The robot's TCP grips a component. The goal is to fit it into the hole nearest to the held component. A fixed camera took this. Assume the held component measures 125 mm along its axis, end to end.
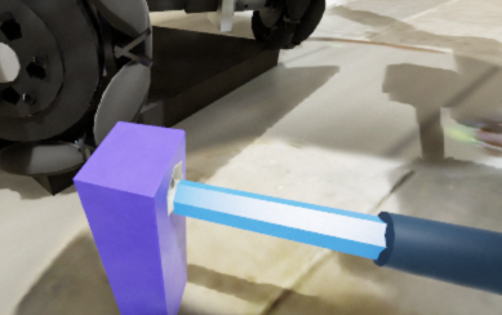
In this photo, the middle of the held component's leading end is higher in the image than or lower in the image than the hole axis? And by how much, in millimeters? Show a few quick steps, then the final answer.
Leading end at [177, 196], hole at [175, 187]
Gap along the axis ≈ 1.4 mm
Pushed straight in, it lands at [172, 195]
Its miss has a component of 8.1 px down in the image
Scale that way ≈ 3.7 px/mm
Offset = 8.1 / 3.7 = 2.2 mm
Final answer: 2.2 mm lower
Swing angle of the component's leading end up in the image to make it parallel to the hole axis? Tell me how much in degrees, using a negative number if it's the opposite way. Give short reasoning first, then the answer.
Leading end at [177, 196]
50 mm back along its center line: [409, 244]
If it were straight, that would be at [409, 247]
The difference has a component of 2.8 px up in the image
At about 4.85 px/mm, that's 2.8 / 4.85 = 0.6 mm
Its tail end leans asin(0.6 / 50) = 1° that way, so its leading end points down in the image
Final answer: 1
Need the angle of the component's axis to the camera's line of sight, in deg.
78
